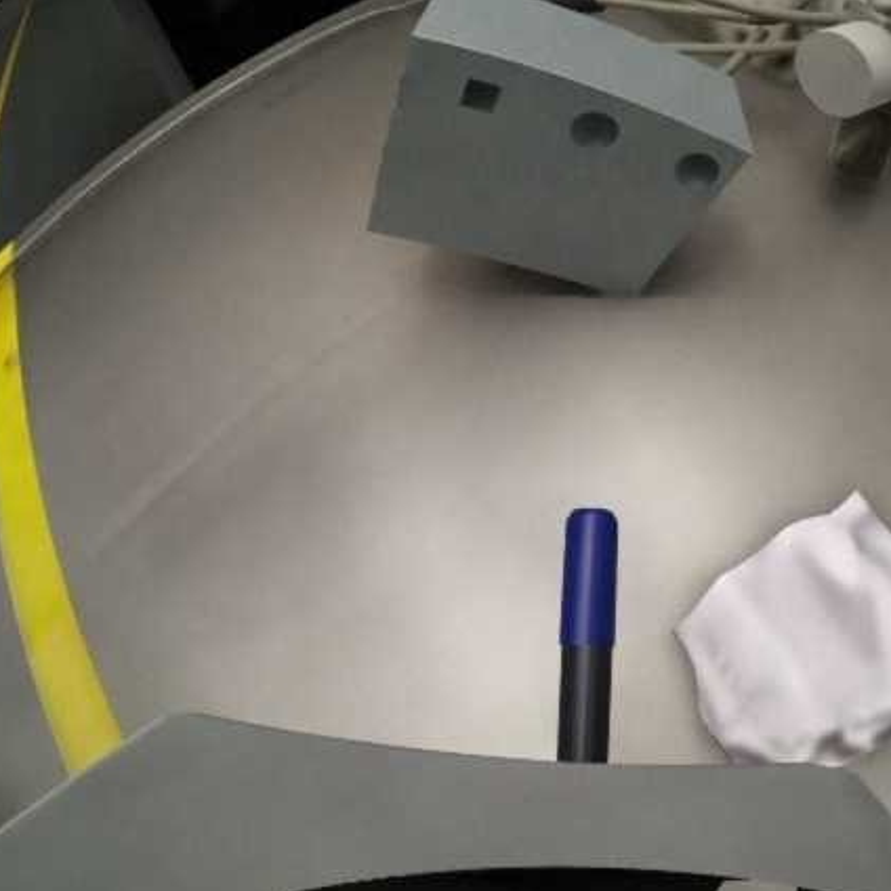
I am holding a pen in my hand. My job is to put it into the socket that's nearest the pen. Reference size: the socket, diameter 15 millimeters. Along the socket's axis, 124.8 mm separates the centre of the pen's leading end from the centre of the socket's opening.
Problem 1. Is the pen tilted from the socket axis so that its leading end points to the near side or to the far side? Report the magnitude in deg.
near side, 7.4°
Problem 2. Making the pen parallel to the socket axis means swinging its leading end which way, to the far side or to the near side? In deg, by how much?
far side, 7.4°
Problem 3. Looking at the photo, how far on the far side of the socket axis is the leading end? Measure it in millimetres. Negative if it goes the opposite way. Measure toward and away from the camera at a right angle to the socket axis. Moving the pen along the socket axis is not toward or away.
7
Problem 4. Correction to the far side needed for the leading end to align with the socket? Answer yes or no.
no
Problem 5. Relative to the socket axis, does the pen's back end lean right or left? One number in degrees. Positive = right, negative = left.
-0.9
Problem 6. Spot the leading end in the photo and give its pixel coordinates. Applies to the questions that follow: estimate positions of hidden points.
(592, 512)
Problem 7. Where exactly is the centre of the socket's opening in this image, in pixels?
(594, 131)
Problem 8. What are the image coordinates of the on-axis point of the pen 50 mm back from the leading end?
(582, 751)
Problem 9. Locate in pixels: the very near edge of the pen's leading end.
(592, 506)
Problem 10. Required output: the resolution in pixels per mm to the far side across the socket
2.5
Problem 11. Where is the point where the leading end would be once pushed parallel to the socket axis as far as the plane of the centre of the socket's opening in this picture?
(601, 147)
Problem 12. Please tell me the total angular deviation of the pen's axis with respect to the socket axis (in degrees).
7.5°
